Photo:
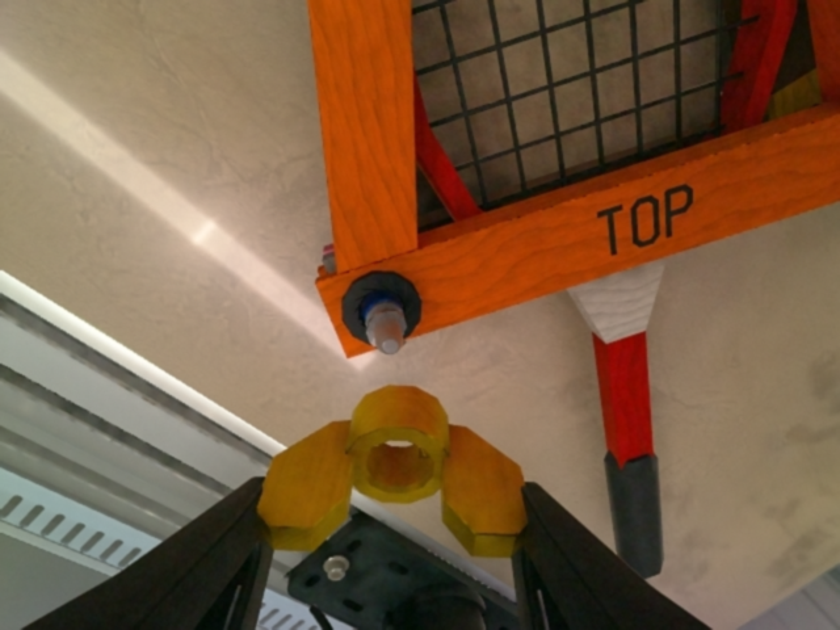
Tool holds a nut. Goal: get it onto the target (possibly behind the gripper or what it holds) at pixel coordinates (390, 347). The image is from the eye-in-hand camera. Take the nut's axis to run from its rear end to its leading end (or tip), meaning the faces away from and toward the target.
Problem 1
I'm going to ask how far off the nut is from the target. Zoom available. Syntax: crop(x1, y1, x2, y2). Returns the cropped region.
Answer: crop(270, 330, 530, 590)
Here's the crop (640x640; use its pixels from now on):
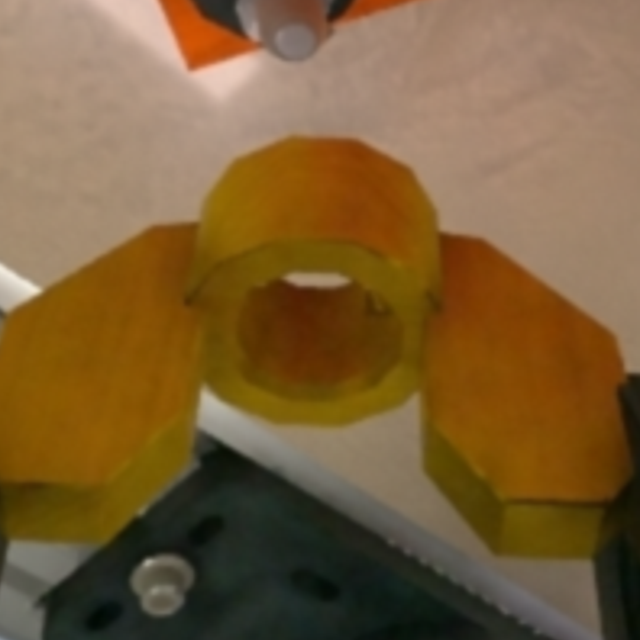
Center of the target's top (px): [295, 43]
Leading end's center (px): [319, 226]
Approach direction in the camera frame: [-0.16, -0.42, 0.89]
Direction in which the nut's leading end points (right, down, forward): [0.00, -0.48, 0.88]
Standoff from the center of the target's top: 2.5 cm
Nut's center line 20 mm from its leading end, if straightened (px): [349, 385]
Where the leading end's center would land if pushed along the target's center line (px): [293, 91]
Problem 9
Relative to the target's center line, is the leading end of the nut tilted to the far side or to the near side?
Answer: Near side
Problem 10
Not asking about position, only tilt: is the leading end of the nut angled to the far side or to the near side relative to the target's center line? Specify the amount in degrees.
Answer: 2.0° to the near side
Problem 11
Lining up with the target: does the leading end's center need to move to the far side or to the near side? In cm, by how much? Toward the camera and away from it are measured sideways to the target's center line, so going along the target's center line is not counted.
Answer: 0.6 cm to the near side
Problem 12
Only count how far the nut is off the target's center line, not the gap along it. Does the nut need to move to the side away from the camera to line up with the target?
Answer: No
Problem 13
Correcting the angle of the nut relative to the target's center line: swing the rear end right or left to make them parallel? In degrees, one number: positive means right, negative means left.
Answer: 9.5
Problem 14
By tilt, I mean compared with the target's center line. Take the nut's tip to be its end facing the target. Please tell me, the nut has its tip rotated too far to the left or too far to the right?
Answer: Too far to the right.
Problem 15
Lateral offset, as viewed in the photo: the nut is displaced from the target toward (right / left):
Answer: Left
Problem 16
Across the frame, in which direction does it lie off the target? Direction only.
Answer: left
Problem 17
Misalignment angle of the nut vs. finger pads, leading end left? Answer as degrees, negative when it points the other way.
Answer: 0.1
